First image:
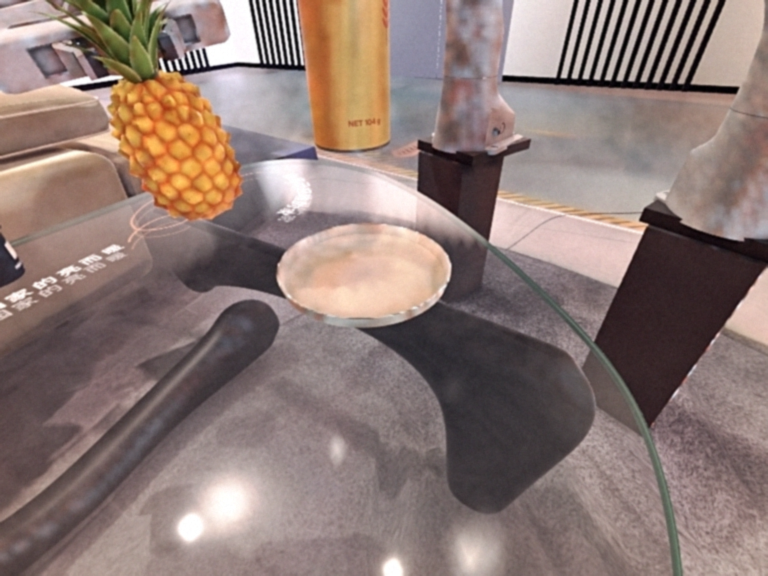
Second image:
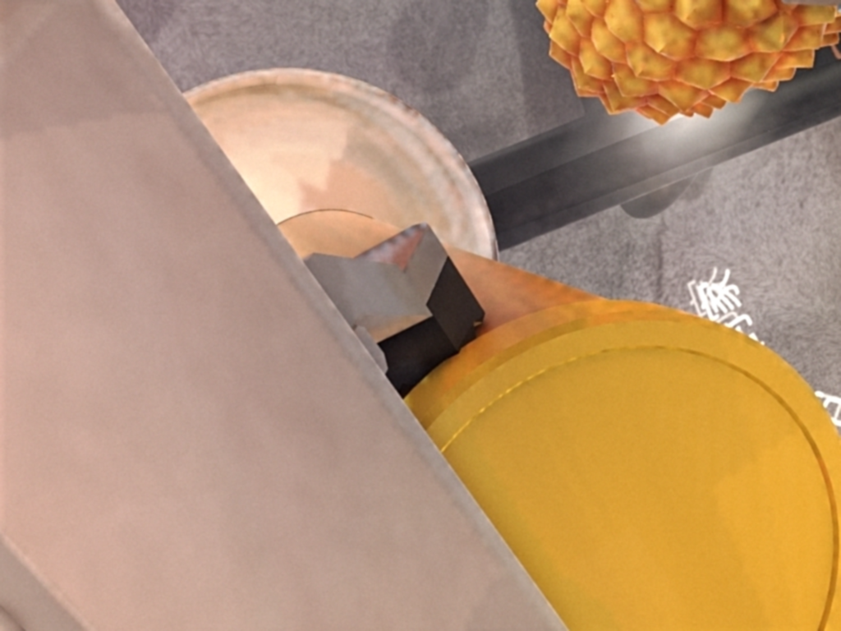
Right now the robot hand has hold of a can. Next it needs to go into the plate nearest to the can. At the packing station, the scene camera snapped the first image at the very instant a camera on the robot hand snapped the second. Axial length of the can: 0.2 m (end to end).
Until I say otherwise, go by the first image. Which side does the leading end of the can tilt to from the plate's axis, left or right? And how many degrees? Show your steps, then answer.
Leading end at (352, 142)
50 mm back along its center line: (348, 79)
If it were straight, that would be at (348, 79)
The difference has a component of 0.1 px left
At about 1.21 px/mm, that's 0.1 / 1.21 = 0.1 mm
Its tail end leans asin(0.1 / 50) = 0° that way
Answer: 0 degrees

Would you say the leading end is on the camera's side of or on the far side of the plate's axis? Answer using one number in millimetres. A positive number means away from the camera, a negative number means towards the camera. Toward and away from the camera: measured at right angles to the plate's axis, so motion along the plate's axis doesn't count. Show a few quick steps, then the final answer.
Leading end at (352, 142), plate at (363, 262)
Gap along the axis ≈ 137.8 mm
Pushed straight in, it lands at (360, 269)
Its miss has a component of 6.5 px towards the camera
Scale that way ≈ 0.48 px/mm
Offset = 6.5 / 0.48 = 13.5 mm
Answer: -13.5

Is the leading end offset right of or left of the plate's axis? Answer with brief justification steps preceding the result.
Leading end at (352, 142), plate at (363, 262)
Gap along the axis ≈ 137.8 mm
Pushed straight in, it lands at (360, 269)
Its miss has a component of 3.5 px left
Scale that way ≈ 0.87 px/mm
Offset = 3.5 / 0.87 = 4.0 mm
Answer: Left

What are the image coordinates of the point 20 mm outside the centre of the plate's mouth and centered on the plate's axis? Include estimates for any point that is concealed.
(362, 247)

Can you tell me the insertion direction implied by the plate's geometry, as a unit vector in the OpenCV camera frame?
[0.01, 0.80, 0.60]

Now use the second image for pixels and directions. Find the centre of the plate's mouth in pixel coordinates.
(296, 286)

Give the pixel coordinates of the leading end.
(329, 314)

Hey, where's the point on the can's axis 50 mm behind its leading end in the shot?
(362, 346)

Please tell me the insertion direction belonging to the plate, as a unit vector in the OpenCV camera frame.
[-0.27, -0.17, 0.95]

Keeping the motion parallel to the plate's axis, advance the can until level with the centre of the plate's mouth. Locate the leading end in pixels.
(276, 263)

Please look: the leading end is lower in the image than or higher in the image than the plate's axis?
Higher

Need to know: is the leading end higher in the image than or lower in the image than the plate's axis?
Higher
